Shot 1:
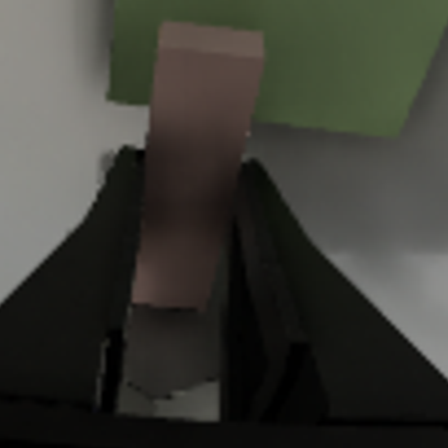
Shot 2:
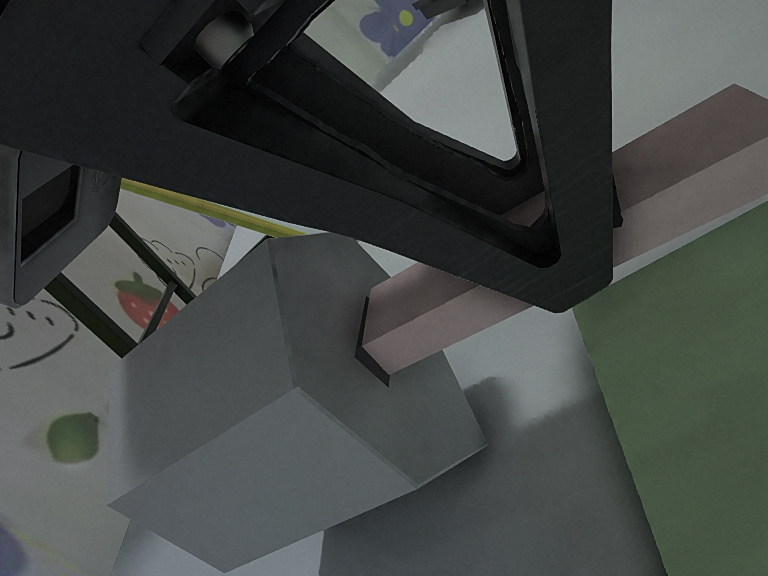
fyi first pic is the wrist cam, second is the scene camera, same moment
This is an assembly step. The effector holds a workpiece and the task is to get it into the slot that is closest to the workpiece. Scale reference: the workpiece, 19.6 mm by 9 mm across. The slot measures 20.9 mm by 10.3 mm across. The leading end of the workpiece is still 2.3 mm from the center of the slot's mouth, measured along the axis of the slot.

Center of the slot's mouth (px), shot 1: (165, 291)
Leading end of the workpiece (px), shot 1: (167, 292)
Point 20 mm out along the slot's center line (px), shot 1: (175, 245)
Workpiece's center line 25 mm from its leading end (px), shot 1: (179, 225)
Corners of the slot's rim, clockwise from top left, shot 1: (126, 270), (206, 279), (205, 313), (122, 304)
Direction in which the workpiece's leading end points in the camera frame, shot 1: [-0.11, 0.75, 0.65]
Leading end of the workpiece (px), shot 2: (379, 329)
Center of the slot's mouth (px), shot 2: (376, 338)
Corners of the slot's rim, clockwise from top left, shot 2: (366, 295), (395, 323), (388, 388), (354, 357)
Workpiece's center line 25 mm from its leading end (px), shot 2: (483, 274)
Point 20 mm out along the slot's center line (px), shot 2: (452, 292)
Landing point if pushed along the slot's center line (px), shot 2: (371, 334)
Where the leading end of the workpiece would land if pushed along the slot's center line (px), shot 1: (166, 297)
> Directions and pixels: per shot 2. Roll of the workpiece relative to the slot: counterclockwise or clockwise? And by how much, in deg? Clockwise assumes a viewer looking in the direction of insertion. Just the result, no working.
1 degree counterclockwise
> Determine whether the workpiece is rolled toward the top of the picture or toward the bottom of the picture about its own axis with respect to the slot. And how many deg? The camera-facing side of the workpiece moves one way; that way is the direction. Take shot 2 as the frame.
1 degree down
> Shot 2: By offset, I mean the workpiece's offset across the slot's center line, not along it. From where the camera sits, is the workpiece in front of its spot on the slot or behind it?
in front
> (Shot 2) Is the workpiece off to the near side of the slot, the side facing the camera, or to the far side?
near
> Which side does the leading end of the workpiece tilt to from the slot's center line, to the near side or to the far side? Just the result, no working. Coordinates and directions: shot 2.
Near side
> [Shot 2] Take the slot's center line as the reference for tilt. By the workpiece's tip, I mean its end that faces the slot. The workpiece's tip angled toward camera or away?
toward
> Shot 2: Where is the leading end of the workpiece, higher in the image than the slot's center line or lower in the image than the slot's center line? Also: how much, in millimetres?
1.4 mm higher
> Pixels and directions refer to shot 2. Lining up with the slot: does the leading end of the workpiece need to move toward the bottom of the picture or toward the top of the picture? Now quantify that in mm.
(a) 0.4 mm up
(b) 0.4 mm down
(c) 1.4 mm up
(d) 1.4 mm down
d
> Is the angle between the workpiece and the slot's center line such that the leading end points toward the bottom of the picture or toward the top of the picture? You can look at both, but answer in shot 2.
Up
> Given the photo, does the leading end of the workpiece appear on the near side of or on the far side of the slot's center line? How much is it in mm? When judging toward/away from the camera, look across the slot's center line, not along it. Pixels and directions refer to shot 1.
1.7 mm to the near side
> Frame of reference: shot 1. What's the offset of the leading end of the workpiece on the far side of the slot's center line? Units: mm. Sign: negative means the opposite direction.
-1.7
